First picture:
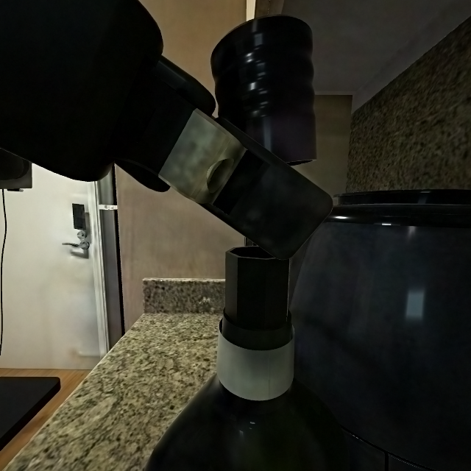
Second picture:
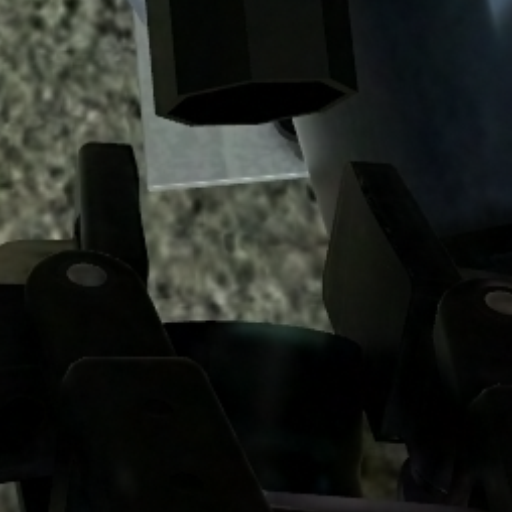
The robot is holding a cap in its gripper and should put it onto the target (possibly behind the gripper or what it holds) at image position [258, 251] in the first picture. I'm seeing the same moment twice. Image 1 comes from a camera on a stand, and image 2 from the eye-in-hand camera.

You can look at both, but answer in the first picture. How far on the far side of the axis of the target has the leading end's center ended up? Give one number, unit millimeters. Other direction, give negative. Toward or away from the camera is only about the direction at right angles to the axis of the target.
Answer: -5
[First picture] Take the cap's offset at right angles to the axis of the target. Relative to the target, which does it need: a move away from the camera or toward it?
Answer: away
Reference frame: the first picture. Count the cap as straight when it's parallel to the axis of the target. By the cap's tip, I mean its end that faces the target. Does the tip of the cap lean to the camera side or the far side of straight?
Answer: It leans to the far side, by 8°.
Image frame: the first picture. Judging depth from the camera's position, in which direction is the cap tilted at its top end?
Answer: Toward the camera's position
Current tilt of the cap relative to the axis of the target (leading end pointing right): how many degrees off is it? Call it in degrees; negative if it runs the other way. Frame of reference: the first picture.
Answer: 8
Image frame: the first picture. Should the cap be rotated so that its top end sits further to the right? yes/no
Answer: yes
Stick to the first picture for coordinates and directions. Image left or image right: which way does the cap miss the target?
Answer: Image right
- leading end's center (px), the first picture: (269, 167)
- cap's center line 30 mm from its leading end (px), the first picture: (259, 68)
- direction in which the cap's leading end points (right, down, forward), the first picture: [0.14, 0.96, 0.24]
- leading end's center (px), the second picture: (237, 346)
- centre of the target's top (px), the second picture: (254, 104)
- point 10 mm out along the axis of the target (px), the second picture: (262, 179)
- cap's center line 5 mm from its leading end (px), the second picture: (236, 385)
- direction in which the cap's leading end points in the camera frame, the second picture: [0.08, -0.95, 0.30]
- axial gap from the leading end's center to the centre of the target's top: 31 mm
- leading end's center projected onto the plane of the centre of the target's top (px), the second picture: (214, 111)
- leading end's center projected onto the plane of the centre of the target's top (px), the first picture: (266, 254)
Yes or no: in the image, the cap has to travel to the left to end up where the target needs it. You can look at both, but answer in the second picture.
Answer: No
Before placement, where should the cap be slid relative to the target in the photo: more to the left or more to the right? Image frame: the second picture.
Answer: It should be slid more to the right.
